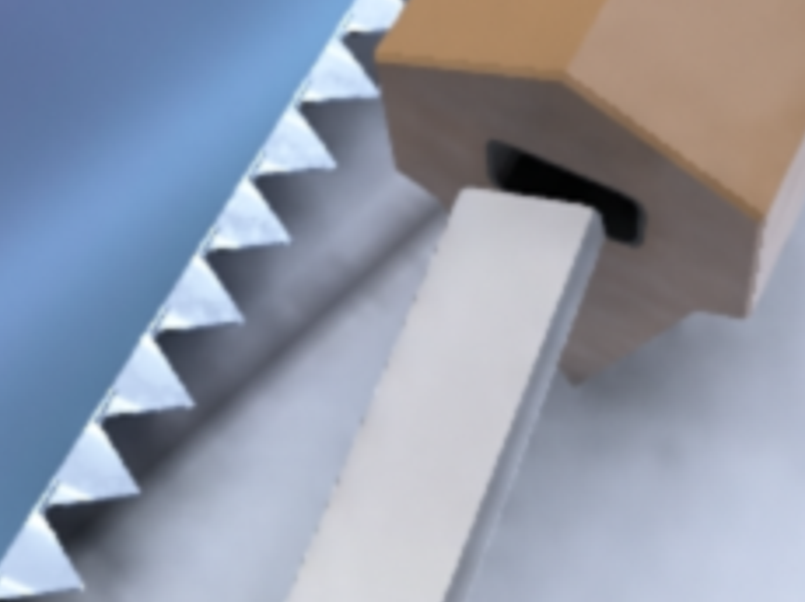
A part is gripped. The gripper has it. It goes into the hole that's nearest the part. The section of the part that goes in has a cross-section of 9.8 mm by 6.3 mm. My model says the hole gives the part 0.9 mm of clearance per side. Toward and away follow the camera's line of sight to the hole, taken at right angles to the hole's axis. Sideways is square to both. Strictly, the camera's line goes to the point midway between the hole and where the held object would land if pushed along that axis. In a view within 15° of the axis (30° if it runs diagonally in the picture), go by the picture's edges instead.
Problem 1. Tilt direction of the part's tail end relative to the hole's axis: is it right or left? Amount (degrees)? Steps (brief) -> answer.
Leading end at (535, 209)
20 mm back along its center line: (422, 492)
If it were straight, that would be at (386, 475)
The difference has a component of 40.4 px right
At about 16.02 px/mm, that's 40.4 / 16.02 = 2.5 mm
Its tail end leans asin(2.5 / 20) = 7° that way, so its leading end points left
Answer: 7° right
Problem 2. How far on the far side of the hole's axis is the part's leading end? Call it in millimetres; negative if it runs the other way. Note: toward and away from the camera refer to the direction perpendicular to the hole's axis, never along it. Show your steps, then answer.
Leading end at (535, 209), hole at (565, 194)
Gap along the axis ≈ 4.5 mm
Pushed straight in, it lands at (565, 155)
Its miss has a component of 34.9 px to the near side
Scale that way ≈ 5.59 px/mm
Offset = 34.9 / 5.59 = 6.2 mm
Answer: -6.2
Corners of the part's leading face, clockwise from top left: (460, 171), (598, 207), (608, 245), (476, 210)
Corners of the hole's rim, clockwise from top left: (491, 138), (639, 201), (637, 249), (496, 188)
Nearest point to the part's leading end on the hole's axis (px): (536, 247)
